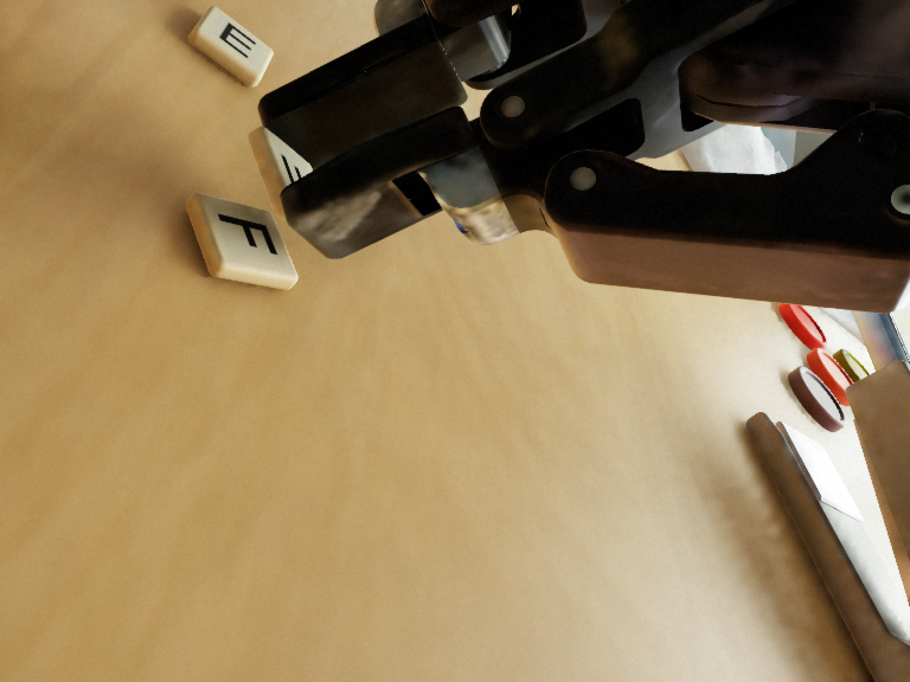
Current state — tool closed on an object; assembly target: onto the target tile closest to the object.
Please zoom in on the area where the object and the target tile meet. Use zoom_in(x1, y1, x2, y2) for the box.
zoom_in(140, 90, 420, 370)
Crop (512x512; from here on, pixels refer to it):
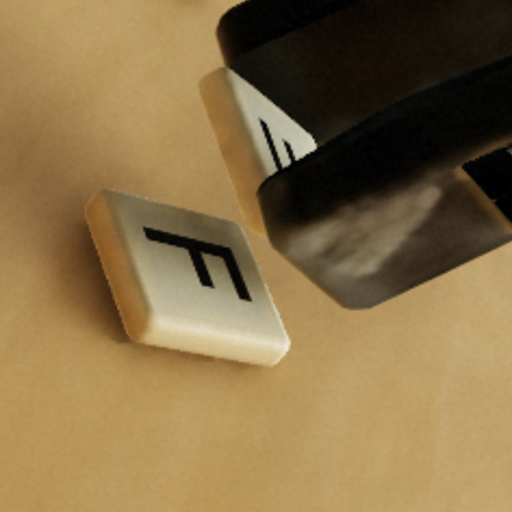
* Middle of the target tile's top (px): (198, 265)
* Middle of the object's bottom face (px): (263, 181)
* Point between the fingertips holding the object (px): (282, 171)
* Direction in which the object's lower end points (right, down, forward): [-0.88, 0.42, 0.24]
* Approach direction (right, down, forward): [-0.65, 0.60, 0.48]
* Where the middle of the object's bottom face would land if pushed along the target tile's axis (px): (227, 225)
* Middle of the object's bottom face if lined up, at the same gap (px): (235, 220)
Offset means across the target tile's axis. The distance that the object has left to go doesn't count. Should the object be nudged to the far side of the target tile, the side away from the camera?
No
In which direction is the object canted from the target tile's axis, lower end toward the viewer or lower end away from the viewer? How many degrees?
9° toward
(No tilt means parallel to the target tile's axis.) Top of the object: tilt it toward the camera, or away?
Toward
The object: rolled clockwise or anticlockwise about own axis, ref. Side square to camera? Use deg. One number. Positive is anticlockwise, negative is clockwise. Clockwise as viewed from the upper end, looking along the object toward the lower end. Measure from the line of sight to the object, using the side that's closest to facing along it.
-30
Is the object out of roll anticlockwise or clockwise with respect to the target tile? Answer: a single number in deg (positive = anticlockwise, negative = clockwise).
9
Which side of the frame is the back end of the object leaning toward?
Right
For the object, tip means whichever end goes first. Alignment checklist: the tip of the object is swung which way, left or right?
left
